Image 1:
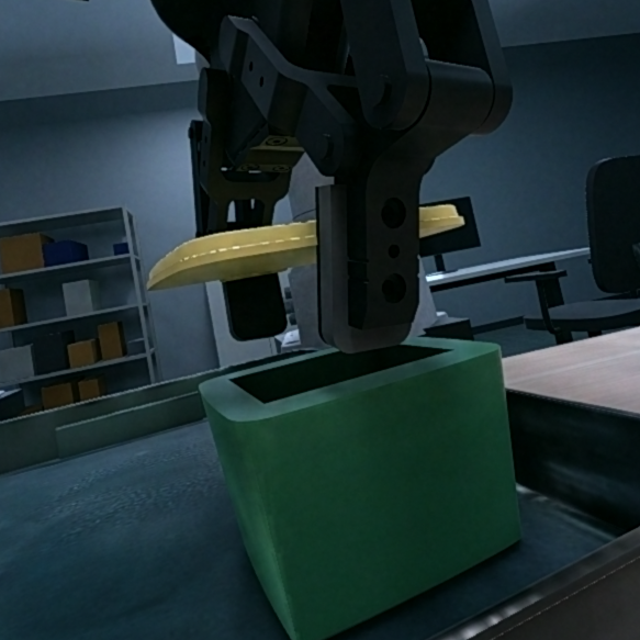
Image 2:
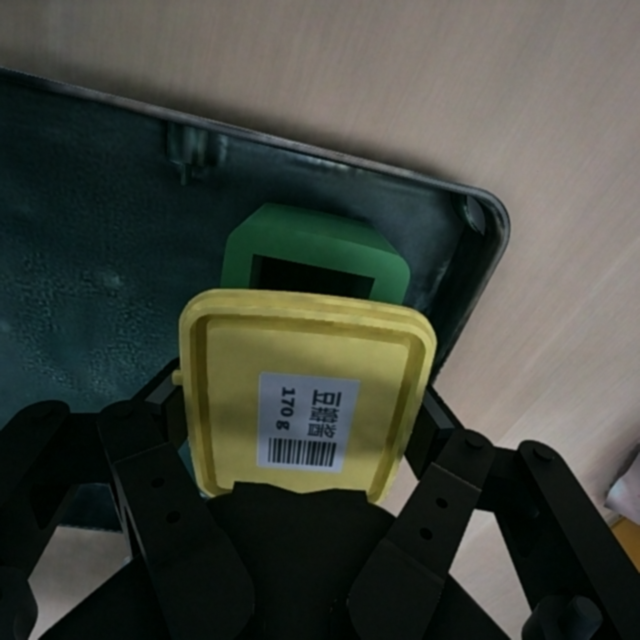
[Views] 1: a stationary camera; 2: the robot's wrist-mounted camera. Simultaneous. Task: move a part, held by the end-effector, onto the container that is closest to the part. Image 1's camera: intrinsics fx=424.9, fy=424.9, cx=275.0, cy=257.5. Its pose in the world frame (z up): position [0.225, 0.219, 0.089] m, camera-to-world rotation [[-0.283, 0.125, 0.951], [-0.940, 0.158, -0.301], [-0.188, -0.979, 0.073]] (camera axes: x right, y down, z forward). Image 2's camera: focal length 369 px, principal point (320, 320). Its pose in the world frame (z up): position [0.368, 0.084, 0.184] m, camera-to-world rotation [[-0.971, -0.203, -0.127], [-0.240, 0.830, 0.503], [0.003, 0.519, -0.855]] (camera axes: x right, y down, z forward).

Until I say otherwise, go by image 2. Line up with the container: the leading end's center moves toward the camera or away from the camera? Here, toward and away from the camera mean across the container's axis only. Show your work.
Image 2: leading end at (296, 411), container at (303, 335)
Image 1: leading end at (294, 263), container at (334, 366)
Let g be the gap along the axis, d the offset away from image 2's camera, and s the offset to the right in image 2
s ≈ -0.6 mm
In image 2 it looks 25.0 mm out along the axis: 0.56 g + 0.83 d = 25.0
In image 1 it looks 33.5 mm out along the axis: 0.98 g - 0.1 d - 0.17 s = 33.5
Solving: g = 34.8 mm, d = 6.7 mm
Answer: toward
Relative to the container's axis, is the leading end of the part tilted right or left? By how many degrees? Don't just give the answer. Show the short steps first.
Leading end at (296, 411)
10 mm back along its center line: (294, 435)
If it were straight, that would be at (294, 435)
The difference has a component of 0.3 px left
At about 3.26 px/mm, that's 0.3 / 3.26 = 0.1 mm
Its rear end leans asin(0.1 / 10) = 1° that way, so its leading end points right
Answer: right, 1°
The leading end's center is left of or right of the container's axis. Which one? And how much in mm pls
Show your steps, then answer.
Leading end at (296, 411), container at (303, 335)
Gap along the axis ≈ 34.7 mm
Pushed straight on, it lands at (300, 349)
Its miss has a component of 1.5 px left
Scale that way ≈ 2.47 px/mm
Offset = 1.5 / 2.47 = 0.6 mm
Answer: left, 0.6 mm
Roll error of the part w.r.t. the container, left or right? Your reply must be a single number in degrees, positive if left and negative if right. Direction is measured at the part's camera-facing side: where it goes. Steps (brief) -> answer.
Across its leading end, its midline runs from (178, 401) to (411, 420)
Matched to the container, that would run from (177, 389) to (406, 431)
So it's rolled about 8° left
Answer: +8
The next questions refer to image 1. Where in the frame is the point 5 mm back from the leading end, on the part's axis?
(291, 248)
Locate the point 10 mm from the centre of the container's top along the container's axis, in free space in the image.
(328, 335)
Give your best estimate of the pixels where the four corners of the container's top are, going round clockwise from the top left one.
(192, 382), (388, 333), (524, 344), (224, 431)
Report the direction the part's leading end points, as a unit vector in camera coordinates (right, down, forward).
[0.19, 0.98, -0.08]
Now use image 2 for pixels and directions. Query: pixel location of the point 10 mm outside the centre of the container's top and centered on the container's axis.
(302, 350)
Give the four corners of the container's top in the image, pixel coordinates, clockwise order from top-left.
(228, 212), (424, 259), (356, 423), (206, 397)
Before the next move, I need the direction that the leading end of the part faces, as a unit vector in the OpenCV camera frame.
[0.01, -0.52, 0.85]
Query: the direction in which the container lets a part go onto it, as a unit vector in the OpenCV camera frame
[0.00, -0.52, 0.85]
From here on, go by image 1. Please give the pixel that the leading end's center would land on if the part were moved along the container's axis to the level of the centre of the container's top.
(315, 371)
